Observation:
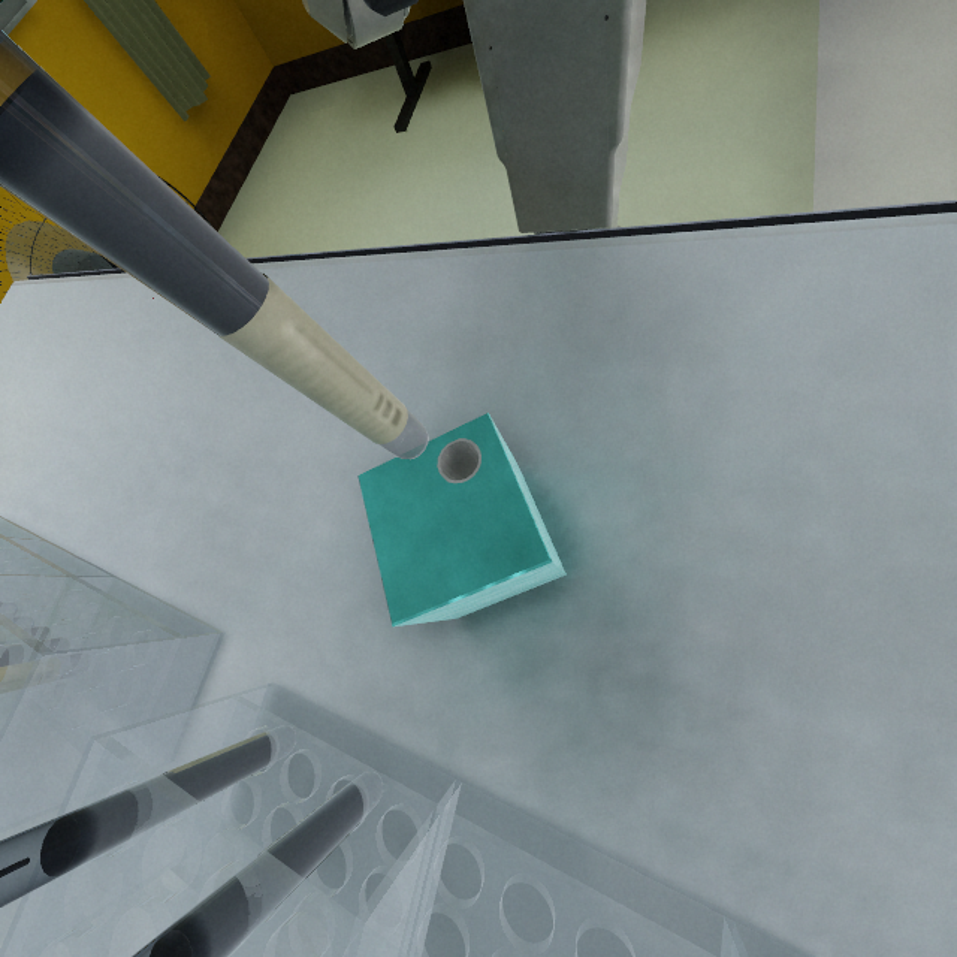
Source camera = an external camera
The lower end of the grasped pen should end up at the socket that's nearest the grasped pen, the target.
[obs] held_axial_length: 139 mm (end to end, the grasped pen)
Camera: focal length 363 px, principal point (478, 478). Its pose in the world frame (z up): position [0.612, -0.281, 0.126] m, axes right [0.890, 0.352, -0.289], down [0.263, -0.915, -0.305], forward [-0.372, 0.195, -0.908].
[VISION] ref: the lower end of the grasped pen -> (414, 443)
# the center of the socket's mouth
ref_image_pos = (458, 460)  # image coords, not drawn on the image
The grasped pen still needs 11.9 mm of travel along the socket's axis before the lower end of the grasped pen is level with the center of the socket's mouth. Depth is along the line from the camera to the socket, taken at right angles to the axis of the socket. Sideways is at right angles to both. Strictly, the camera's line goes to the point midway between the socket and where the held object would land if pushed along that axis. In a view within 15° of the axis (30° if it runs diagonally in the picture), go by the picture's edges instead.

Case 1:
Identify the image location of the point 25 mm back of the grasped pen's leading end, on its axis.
(339, 383)
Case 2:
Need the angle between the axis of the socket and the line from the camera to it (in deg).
29
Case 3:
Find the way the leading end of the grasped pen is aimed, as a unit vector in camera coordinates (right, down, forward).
[0.36, 0.33, 0.87]
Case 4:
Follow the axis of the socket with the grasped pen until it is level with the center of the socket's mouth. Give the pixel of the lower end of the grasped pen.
(434, 461)
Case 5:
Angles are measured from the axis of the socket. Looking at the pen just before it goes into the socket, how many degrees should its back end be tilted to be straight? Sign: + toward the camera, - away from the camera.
+5°
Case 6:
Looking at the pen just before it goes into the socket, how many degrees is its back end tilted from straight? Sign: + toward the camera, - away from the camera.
-5°
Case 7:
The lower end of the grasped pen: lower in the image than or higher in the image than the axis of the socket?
Lower
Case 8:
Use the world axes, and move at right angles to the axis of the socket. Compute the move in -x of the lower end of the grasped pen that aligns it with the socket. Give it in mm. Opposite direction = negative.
-6
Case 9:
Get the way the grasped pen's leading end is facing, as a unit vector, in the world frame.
[0.09, -0.01, -1.00]
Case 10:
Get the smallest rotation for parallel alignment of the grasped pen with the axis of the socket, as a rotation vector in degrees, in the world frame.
[0, 5, 0]
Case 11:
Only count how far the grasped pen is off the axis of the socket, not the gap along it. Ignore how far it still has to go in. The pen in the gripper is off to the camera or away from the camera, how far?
Away from the camera, 5 mm.
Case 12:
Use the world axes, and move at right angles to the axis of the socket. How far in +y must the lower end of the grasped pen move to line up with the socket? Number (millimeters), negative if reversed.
2
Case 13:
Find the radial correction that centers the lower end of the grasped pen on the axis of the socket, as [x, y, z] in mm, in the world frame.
[6.4, 2.1, 0.0]
